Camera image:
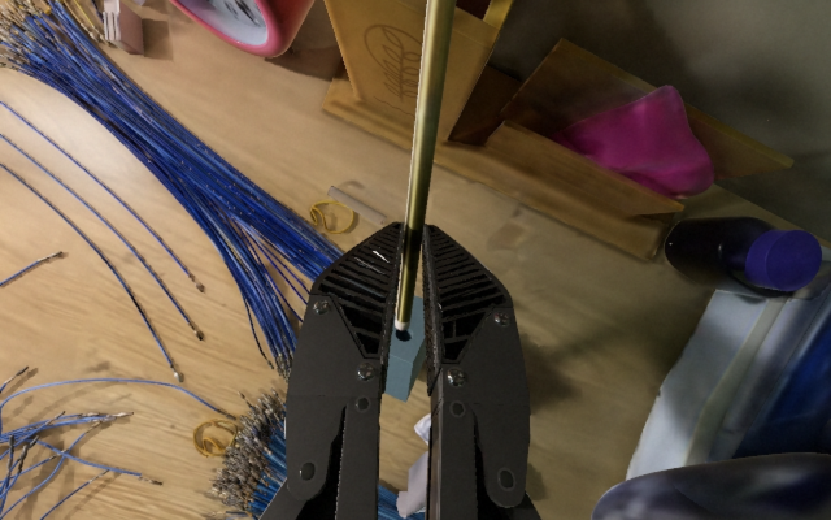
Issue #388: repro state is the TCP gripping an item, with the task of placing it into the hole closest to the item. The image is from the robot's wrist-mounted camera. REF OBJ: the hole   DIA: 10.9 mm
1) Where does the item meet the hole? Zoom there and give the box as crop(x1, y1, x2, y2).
crop(340, 260, 470, 390)
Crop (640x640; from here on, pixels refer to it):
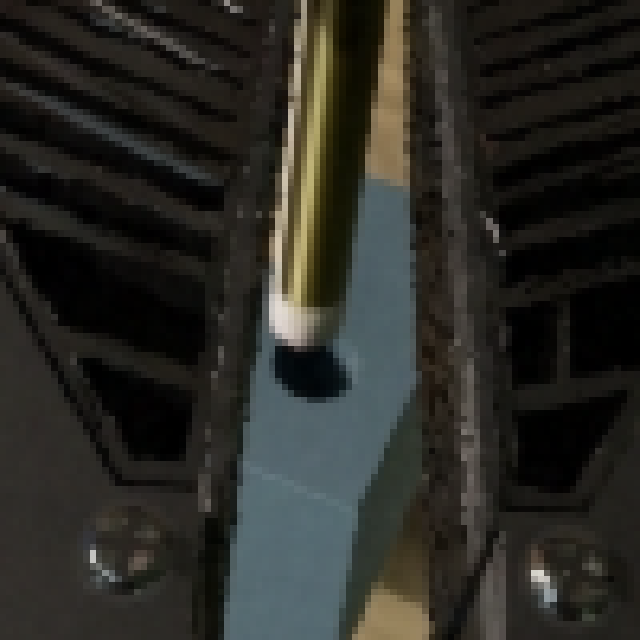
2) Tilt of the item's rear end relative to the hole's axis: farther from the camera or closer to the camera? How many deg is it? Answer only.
4° farther
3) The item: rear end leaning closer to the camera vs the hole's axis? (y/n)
no
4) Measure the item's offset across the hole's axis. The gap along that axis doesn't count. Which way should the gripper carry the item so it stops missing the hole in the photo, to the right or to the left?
It should carry it to the right.
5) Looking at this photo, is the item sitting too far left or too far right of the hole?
It's sitting too far left.
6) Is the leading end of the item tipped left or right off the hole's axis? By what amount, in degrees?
0°
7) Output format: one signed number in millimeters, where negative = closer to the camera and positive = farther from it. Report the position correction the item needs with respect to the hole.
2
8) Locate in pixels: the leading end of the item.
[306, 323]
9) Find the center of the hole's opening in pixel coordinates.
[316, 364]
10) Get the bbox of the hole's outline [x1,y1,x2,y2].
[272, 328, 359, 401]
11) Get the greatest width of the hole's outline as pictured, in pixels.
88
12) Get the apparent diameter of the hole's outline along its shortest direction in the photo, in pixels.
73
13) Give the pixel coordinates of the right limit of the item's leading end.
[342, 328]
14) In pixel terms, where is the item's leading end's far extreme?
[309, 296]
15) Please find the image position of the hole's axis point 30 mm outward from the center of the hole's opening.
[337, 193]
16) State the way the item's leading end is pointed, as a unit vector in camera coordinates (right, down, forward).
[-0.11, 0.81, 0.57]
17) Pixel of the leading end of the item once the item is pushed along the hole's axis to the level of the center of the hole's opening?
[300, 373]
